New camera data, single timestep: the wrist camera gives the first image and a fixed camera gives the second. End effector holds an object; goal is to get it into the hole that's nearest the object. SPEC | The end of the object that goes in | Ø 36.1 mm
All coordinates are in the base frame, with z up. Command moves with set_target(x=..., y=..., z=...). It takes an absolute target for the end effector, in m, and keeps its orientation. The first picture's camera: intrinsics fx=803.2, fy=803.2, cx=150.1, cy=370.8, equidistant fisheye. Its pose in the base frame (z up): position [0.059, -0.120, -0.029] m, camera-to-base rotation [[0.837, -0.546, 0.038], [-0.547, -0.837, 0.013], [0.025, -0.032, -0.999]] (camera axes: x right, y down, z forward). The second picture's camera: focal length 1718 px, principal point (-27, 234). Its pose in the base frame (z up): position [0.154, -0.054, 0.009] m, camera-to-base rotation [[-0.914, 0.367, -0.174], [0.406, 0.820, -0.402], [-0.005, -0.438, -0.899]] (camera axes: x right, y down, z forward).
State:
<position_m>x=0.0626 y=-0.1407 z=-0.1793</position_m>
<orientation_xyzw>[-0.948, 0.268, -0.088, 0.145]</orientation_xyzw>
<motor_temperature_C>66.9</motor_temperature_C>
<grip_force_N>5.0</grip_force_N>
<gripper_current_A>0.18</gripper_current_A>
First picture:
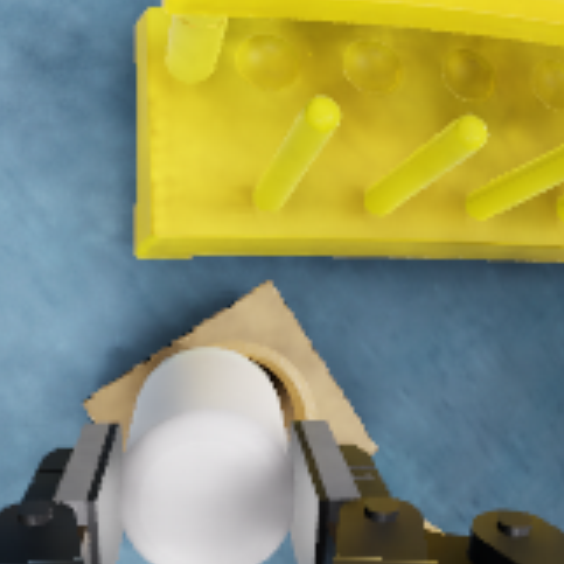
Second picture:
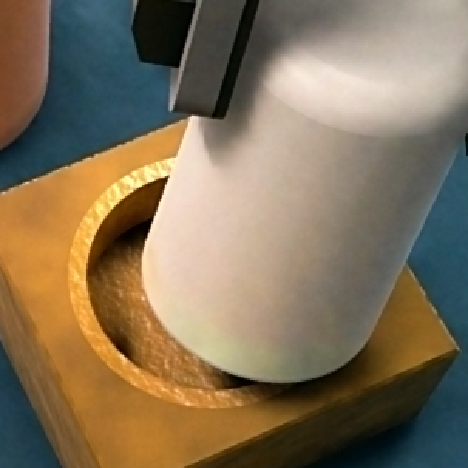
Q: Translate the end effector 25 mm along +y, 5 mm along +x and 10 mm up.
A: set_target(x=0.0676, y=-0.1157, z=-0.1693)

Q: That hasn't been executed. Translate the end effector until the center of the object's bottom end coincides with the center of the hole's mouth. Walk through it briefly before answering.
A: Now at x=0.0626 y=-0.1407 z=-0.1793
Move by x=0.0054 y=-0.0055 z=-0.0042
x: 0.0626 + 0.0054 = 0.0680
y: -0.1407 - 0.0055 = -0.1462
z: -0.1793 - 0.0042 = -0.1835
Final answer: set_target(x=0.0680, y=-0.1462, z=-0.1835)
